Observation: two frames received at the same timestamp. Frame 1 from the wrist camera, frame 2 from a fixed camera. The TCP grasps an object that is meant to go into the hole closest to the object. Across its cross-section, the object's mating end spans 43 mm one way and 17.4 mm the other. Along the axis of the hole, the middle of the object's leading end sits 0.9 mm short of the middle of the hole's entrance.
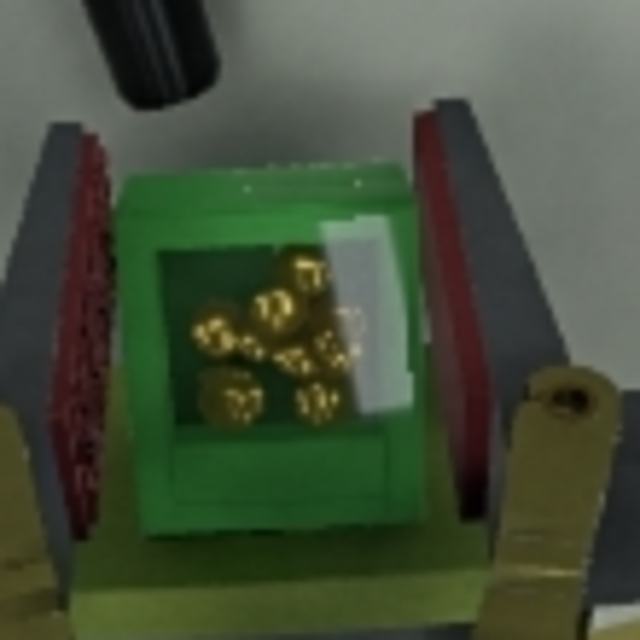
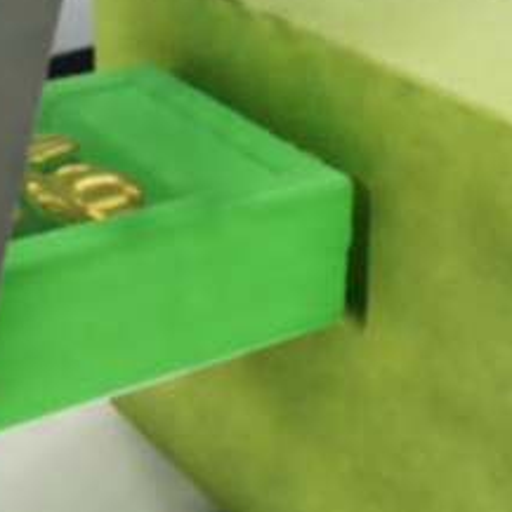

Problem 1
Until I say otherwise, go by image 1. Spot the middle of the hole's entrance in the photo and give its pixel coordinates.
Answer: x=283, y=499

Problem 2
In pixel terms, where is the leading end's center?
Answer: x=282, y=502

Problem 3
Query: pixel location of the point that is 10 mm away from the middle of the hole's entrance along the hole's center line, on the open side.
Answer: x=279, y=445

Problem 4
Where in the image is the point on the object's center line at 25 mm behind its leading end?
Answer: x=274, y=364

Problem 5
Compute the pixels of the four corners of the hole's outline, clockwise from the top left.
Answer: x=147, y=475, x=417, y=457, x=428, y=521, x=140, y=539

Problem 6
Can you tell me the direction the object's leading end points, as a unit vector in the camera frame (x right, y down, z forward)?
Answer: [0.07, 0.96, 0.26]

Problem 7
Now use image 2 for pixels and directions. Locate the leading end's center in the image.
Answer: x=245, y=178

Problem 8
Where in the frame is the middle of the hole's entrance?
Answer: x=250, y=194

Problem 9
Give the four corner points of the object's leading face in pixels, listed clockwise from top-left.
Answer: x=154, y=57, x=360, y=176, x=353, y=323, x=156, y=180

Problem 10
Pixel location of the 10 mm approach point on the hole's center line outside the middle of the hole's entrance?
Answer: x=175, y=215

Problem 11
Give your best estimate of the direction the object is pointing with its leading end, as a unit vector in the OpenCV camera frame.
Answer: [0.82, -0.18, 0.54]

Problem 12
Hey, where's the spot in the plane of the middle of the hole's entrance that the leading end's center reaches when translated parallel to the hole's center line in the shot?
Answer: x=251, y=177

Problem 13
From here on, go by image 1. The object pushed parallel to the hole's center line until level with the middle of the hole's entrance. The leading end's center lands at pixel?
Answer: x=282, y=507

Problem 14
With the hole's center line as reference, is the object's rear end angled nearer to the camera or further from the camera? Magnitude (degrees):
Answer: 0°

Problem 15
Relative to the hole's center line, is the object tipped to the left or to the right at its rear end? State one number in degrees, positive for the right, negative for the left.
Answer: 1

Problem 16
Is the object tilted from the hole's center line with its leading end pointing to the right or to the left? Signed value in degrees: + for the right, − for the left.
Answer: -1

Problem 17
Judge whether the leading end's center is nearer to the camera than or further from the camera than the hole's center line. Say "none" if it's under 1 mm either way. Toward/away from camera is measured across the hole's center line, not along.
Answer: nearer

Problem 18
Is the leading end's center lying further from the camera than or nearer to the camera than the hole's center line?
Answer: nearer

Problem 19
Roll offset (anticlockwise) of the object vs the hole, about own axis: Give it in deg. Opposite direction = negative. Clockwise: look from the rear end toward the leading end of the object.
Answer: -1

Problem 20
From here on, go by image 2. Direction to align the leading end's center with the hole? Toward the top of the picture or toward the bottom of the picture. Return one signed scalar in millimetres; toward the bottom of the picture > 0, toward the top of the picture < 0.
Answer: 1.9
